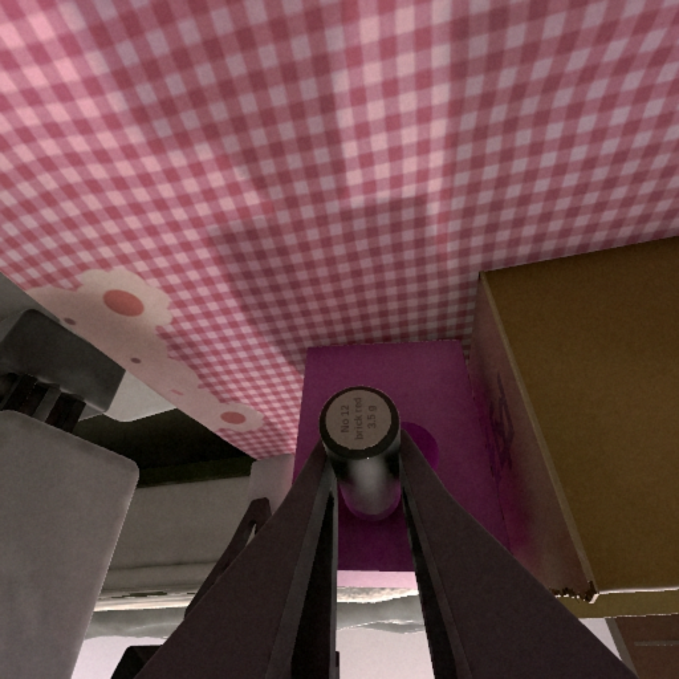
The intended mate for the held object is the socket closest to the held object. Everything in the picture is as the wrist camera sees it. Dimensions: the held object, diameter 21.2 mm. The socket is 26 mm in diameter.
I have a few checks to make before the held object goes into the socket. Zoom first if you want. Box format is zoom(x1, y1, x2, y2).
zoom(250, 330, 500, 580)
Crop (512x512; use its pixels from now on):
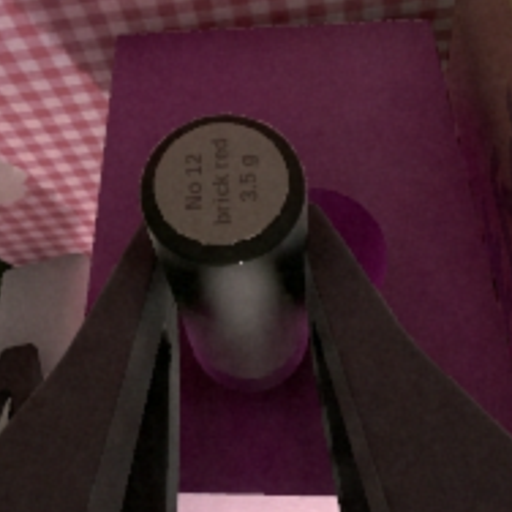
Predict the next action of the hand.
Shift the held object 13.1 mm right and 15.4 mm farther from the camera. Then guide it straight in.
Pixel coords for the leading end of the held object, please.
[248, 327]
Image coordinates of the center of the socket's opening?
[317, 250]
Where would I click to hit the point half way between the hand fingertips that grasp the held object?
[233, 236]
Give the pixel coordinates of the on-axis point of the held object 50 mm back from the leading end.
[222, 193]
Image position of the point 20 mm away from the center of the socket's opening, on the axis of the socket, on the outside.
[320, 203]
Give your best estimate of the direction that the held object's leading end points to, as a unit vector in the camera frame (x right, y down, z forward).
[0.13, 0.66, 0.74]
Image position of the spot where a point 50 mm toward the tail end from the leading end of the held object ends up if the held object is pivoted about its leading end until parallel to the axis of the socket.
[230, 201]
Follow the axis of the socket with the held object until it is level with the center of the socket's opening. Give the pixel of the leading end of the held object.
[248, 330]
